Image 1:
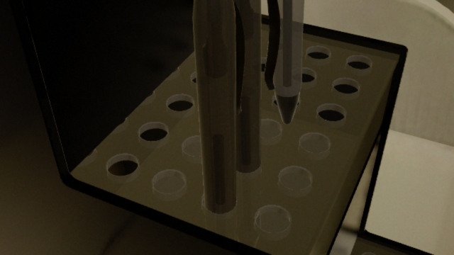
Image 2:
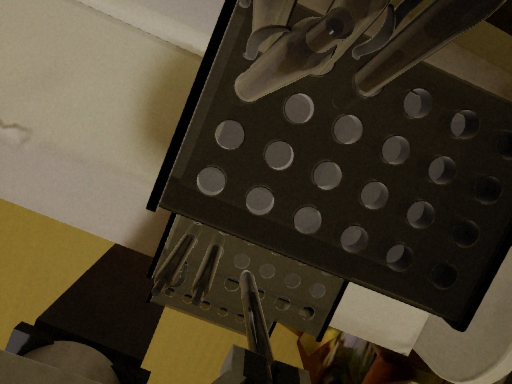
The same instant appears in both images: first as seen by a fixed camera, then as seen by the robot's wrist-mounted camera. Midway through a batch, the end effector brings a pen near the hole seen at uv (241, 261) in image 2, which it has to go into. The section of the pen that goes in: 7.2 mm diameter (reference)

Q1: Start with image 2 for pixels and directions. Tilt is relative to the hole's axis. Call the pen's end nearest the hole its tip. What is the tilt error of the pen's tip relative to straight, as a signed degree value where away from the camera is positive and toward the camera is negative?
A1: +3°

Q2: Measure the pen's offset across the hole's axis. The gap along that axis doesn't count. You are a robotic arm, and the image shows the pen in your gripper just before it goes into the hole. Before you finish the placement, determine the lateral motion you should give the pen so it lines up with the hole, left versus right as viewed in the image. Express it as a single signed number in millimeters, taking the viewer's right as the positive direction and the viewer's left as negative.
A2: -2.5 mm

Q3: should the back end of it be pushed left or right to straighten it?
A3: left

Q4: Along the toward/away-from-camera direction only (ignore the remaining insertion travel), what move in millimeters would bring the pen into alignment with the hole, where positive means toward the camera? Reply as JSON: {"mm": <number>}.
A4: {"mm": 7.8}

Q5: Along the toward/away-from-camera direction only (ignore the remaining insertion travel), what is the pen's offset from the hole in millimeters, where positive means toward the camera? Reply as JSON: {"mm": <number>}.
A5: {"mm": -7.8}

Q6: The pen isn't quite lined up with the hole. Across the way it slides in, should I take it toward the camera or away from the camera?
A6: toward
